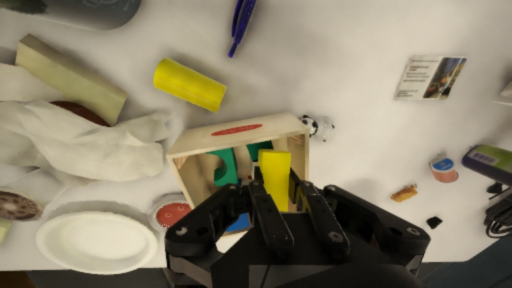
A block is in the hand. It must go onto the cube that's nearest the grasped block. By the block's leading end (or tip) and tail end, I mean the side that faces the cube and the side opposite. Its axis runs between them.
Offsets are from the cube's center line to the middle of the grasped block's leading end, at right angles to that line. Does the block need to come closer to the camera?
No.
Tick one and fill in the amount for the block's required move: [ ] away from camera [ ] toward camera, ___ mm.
Away from camera, 3.7 mm
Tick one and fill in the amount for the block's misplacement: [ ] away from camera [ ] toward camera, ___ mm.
Toward camera, 3.7 mm
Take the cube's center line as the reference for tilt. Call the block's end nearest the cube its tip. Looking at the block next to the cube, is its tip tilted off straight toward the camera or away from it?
Its tip is tilted off away from the camera.
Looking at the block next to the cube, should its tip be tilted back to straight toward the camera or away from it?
Its tip should be tilted back toward the camera.
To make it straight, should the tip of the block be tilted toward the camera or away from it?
The tip should be tilted 24° toward the camera.
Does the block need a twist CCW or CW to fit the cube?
It needs a 3° twist CCW.
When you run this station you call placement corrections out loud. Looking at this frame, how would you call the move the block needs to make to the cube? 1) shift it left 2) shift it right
1
